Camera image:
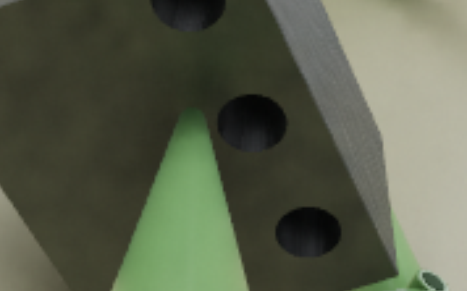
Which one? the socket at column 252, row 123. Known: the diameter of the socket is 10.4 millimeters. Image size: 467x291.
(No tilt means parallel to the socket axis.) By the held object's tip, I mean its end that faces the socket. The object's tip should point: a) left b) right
b
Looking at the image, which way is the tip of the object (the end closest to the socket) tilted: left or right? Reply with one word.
left
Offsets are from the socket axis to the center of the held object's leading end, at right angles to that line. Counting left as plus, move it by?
-8.8 mm
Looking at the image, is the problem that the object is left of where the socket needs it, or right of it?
It's left of it.
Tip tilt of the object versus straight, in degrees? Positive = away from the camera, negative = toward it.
+14°
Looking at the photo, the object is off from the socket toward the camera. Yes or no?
Yes
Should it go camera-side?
No.
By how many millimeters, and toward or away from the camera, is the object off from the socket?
1.5 mm toward the camera.
